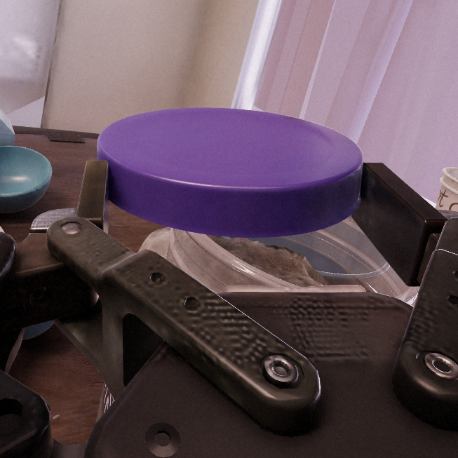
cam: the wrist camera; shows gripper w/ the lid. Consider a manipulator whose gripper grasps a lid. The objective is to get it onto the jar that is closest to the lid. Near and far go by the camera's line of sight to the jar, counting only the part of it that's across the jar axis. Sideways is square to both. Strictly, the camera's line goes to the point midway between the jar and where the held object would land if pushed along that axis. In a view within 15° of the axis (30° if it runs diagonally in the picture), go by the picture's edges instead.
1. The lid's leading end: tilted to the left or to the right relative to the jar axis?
right
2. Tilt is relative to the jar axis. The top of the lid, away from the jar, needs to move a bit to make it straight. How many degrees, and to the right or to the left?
11° to the right
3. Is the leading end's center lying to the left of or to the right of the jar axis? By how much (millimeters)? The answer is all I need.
left, 30 mm
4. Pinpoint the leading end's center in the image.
[222, 174]
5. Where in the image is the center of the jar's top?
[294, 225]
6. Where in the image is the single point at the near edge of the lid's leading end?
[193, 232]
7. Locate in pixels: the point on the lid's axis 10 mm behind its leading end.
[224, 148]
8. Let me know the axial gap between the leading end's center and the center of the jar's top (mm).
11 mm
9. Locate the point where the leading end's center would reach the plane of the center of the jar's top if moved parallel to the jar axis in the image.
[215, 200]
